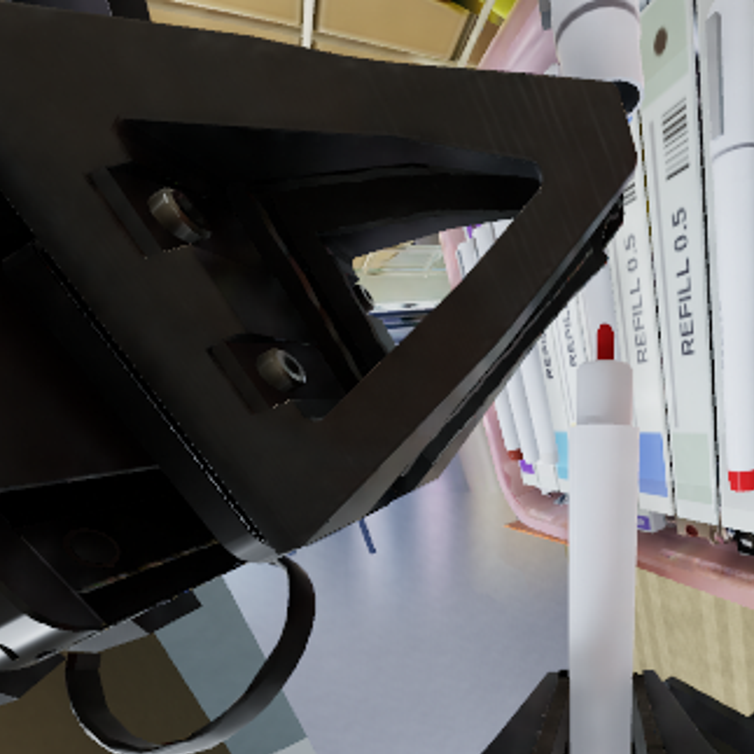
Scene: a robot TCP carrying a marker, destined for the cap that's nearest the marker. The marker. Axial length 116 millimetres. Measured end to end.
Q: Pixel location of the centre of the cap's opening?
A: (606, 104)

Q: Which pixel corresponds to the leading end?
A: (605, 323)

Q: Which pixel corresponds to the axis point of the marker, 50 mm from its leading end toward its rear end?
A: (601, 594)

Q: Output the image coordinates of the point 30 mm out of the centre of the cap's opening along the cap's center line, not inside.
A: (632, 303)

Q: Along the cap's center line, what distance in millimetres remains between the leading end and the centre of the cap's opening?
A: 33.7 mm

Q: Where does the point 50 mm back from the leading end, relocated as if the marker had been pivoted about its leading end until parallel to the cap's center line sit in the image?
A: (644, 579)

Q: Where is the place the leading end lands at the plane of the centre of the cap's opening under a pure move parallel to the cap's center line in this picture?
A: (568, 78)

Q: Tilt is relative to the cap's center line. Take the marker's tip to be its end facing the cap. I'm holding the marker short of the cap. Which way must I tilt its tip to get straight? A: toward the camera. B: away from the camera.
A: A

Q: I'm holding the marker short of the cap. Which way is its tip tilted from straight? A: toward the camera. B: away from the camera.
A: B

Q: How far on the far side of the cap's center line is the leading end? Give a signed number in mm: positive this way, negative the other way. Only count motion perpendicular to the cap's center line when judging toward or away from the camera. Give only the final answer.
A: -8.7

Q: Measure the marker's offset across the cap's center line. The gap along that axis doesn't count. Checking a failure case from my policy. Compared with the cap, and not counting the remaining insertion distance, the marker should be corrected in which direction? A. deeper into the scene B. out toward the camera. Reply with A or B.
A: A

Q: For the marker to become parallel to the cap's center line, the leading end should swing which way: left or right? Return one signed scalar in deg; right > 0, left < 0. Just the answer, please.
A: -10

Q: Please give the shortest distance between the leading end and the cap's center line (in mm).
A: 10.3 mm

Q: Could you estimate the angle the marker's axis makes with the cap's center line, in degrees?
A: 13°
